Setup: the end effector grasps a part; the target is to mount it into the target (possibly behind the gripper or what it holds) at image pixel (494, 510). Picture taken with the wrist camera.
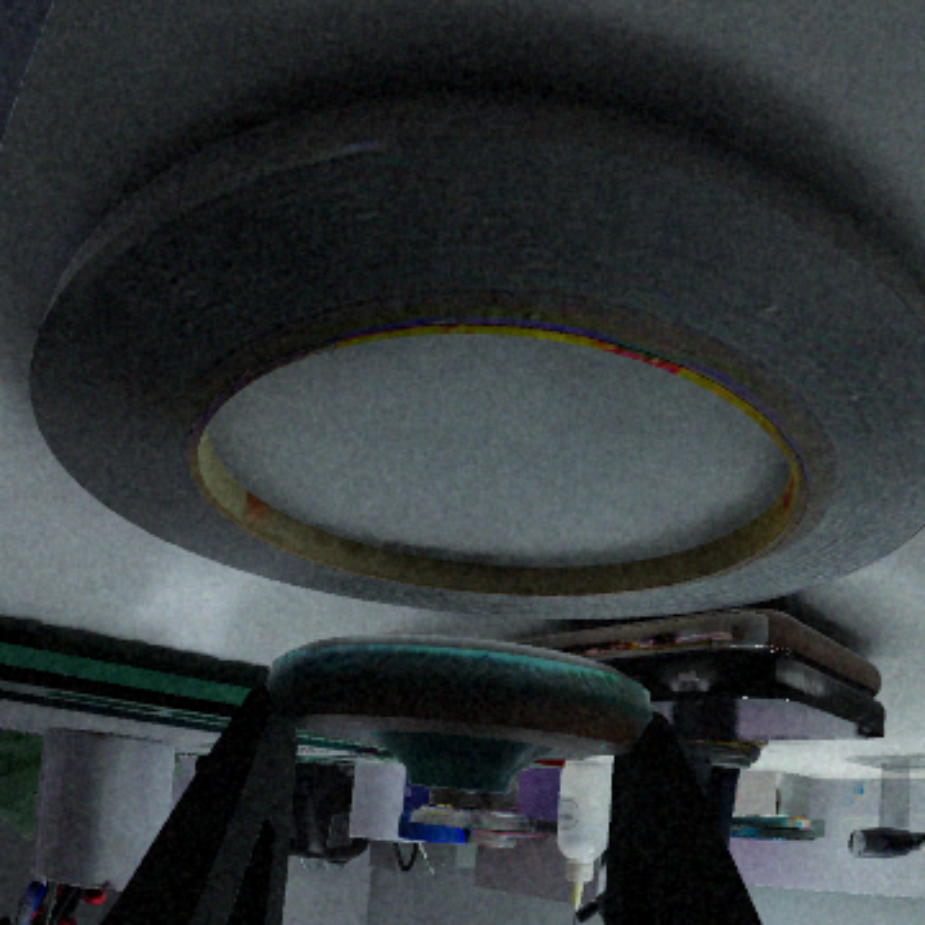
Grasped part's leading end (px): (461, 669)
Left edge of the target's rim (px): (212, 497)
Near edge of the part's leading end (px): (461, 627)
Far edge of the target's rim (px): (485, 593)
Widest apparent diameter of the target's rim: 601 px
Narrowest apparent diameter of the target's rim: 256 px
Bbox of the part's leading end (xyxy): [282, 624, 642, 697]
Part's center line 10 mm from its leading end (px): (454, 755)

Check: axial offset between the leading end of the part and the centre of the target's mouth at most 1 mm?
No
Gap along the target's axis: 23.6 mm
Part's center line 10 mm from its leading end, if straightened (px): (454, 755)
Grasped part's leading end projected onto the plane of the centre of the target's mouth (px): (477, 482)

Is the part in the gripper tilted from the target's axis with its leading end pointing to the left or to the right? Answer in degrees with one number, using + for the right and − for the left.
0

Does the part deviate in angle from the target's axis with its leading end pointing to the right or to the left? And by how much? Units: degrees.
0°

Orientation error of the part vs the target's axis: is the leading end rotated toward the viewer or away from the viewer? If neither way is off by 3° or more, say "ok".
ok

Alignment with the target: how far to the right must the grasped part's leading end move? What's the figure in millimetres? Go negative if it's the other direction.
2.5

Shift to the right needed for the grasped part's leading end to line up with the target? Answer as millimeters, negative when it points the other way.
2.5

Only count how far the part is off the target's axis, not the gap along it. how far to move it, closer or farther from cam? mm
farther, 8.6 mm
